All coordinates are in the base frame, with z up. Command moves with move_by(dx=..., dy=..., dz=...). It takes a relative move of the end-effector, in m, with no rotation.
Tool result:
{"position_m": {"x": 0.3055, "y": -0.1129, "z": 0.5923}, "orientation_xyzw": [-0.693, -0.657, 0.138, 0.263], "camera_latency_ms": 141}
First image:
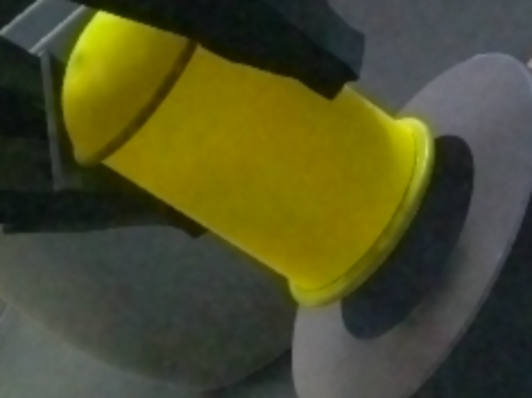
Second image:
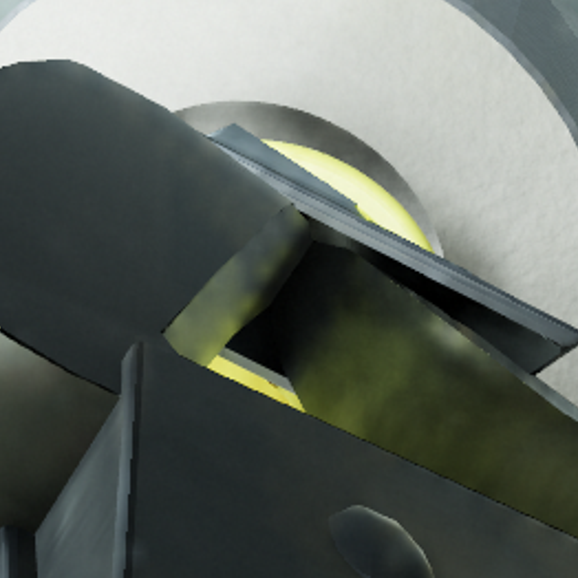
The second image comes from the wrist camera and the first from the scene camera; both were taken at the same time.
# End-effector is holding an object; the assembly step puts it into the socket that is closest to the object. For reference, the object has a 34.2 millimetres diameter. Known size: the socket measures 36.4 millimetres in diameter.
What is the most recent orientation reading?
[-0.693, -0.657, 0.138, 0.263]
